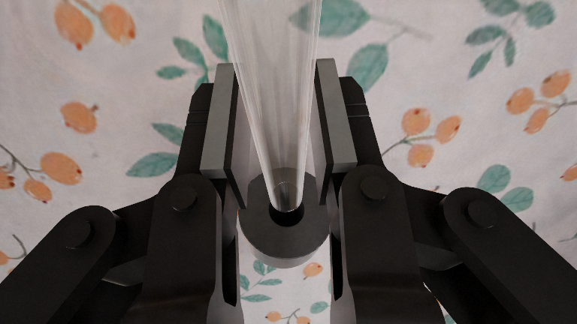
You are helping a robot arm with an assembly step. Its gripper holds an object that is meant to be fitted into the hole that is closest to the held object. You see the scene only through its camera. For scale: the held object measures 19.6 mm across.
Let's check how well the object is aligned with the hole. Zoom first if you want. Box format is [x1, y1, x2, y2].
[190, 120, 350, 280]
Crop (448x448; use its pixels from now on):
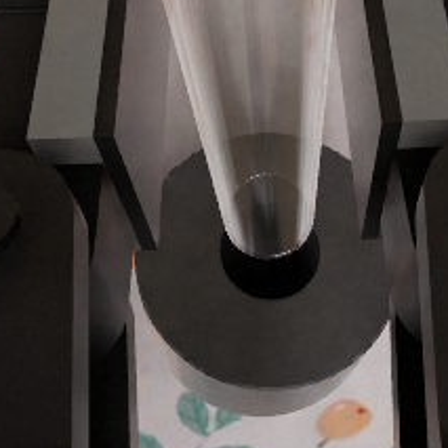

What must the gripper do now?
Tilt the object's rear end 4° to the right and 5° away from the viewer, pivoting on its leading end. Move the object 2 mm to the right and 7 mm toward the viewer. Then slide it straight in.
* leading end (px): (268, 215)
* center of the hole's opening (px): (270, 249)
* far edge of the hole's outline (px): (277, 203)
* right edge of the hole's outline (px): (319, 258)
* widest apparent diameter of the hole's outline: 101 px
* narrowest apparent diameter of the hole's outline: 96 px
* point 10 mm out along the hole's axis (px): (273, 233)
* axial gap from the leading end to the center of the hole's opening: 2 mm
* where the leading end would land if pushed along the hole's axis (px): (268, 217)
